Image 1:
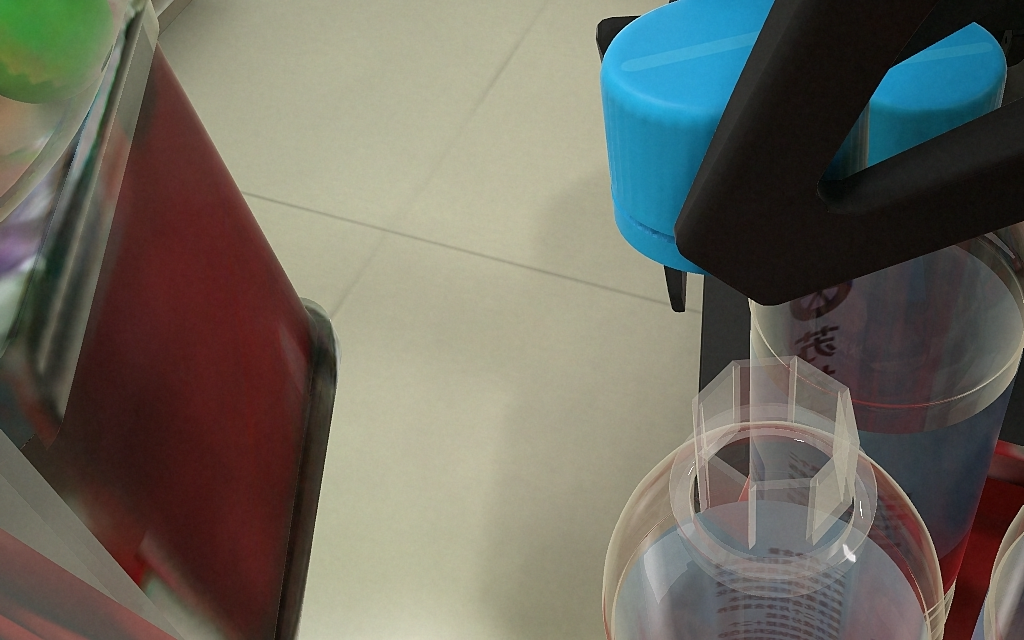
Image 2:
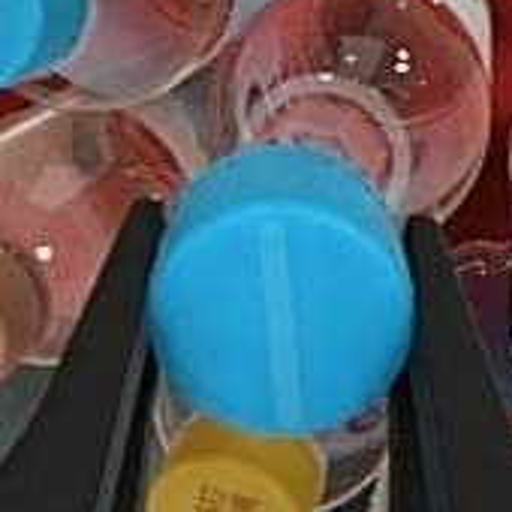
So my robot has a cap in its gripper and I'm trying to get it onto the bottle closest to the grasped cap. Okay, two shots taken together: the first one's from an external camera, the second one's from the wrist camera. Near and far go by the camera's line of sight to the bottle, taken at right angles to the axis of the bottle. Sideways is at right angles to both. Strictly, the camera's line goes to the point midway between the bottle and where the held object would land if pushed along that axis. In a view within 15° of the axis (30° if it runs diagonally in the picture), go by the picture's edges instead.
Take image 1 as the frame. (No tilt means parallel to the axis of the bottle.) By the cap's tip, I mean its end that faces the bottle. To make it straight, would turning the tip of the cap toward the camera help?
No

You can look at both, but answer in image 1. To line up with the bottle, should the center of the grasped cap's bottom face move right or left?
right

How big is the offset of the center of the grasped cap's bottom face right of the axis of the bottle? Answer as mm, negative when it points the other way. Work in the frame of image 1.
-4.9

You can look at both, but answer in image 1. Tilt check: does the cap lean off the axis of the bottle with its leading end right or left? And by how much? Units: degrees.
2° right

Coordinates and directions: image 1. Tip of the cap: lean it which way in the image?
Left

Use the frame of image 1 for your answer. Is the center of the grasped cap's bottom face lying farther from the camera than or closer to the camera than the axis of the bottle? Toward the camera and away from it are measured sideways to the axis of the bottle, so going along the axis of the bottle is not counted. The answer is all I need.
farther

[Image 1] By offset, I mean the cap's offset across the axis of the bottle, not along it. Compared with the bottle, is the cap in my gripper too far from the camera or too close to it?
It's too far from the camera.
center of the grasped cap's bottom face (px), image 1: (737, 198)
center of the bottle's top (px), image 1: (773, 420)
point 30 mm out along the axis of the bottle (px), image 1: (777, 285)
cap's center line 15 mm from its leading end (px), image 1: (733, 88)
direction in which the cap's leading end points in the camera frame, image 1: [0.15, 0.76, 0.63]
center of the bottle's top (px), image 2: (304, 191)
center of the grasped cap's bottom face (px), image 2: (281, 258)
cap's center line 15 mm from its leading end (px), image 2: (280, 307)
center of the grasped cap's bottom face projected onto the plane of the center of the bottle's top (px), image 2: (331, 169)
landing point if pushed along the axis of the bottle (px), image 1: (739, 401)
